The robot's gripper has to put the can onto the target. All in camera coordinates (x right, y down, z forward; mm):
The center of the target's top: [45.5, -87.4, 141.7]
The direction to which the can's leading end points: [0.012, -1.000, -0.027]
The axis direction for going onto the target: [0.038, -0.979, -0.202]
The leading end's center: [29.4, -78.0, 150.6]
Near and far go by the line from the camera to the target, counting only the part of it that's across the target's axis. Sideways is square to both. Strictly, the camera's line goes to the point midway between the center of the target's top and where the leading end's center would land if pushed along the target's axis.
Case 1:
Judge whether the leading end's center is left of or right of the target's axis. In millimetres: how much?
17 mm left

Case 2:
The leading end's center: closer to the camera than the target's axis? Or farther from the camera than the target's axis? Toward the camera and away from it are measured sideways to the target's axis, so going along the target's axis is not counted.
Farther

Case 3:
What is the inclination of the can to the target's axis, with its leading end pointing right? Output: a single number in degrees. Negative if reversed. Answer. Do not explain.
-4

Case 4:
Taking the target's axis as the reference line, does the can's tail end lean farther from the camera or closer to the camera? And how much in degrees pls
10° closer
